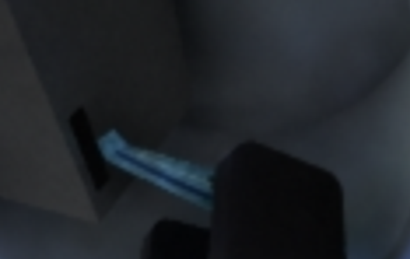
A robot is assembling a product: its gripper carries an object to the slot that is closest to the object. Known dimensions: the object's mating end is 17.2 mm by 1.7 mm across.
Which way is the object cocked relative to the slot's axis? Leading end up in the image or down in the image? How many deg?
up, 9.7°
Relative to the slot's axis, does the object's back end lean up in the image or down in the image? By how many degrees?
down, 9.7°
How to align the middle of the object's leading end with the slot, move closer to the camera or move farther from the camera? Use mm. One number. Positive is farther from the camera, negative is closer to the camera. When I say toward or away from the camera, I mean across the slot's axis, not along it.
1.4
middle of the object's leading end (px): (99, 143)
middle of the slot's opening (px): (90, 151)
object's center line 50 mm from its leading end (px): (319, 237)
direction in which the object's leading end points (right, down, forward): [-0.88, -0.37, 0.30]
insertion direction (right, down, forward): [-0.92, -0.21, 0.32]
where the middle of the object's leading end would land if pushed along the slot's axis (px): (88, 140)
